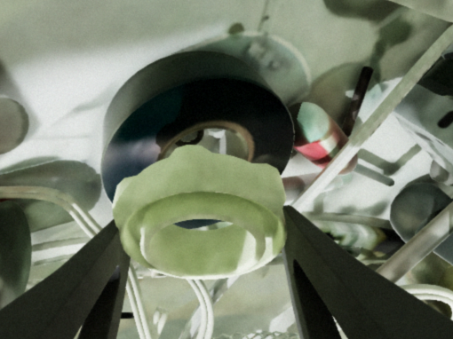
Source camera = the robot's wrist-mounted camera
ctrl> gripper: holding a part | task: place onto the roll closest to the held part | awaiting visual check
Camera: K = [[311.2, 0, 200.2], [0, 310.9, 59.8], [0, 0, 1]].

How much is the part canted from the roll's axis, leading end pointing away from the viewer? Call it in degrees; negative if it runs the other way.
-1.9
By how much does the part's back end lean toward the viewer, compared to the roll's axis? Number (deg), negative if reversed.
-1.9
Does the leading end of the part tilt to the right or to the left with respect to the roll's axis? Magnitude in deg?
15.0 degrees right
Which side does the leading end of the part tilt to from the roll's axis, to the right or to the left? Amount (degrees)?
15.0 degrees right
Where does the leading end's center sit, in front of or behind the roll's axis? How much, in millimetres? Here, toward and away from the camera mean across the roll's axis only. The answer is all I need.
6 mm in front
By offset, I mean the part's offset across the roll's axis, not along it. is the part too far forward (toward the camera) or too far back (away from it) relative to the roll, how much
too far forward, 6 mm
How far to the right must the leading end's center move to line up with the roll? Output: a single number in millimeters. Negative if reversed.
5
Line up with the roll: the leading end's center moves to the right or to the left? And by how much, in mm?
5 mm right
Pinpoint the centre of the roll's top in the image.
(204, 163)
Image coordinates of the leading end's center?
(202, 203)
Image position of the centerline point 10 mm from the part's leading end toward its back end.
(202, 234)
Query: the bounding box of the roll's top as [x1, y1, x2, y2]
[100, 77, 295, 230]
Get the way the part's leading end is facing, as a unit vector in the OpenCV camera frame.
[0.00, -0.53, 0.85]
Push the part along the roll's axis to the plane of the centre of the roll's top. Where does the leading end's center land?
(189, 158)
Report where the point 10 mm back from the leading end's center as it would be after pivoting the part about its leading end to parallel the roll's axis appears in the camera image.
(211, 232)
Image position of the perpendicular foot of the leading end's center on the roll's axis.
(220, 208)
